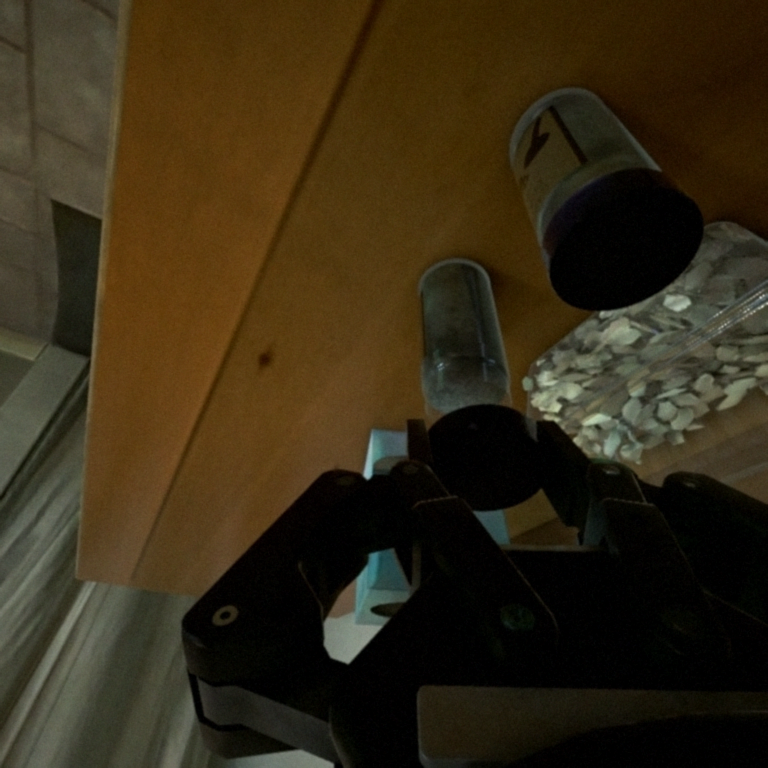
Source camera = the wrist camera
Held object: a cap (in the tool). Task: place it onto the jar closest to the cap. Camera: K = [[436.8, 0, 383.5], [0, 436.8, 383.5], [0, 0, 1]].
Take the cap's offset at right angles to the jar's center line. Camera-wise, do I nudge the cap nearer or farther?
farther
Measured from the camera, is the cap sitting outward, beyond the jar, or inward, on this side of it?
Inward
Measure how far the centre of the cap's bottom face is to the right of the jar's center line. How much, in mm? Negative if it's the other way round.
+3
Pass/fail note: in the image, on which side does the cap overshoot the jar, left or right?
Right
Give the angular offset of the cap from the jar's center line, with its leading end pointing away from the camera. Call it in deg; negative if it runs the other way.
+12.7
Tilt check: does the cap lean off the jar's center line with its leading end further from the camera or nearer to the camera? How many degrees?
Further, 12.7 degrees
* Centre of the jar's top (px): (466, 394)
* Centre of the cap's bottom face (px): (481, 448)
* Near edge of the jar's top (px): (462, 368)
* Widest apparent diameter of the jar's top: 78 px
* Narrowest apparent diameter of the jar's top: 47 px
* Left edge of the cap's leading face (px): (423, 453)
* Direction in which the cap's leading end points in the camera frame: [0.07, -0.61, 0.79]
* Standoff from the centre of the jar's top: 41 mm
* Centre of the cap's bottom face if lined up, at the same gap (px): (476, 471)
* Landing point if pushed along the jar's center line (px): (470, 368)
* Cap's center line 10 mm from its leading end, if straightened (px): (484, 471)
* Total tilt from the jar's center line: 12.7 degrees
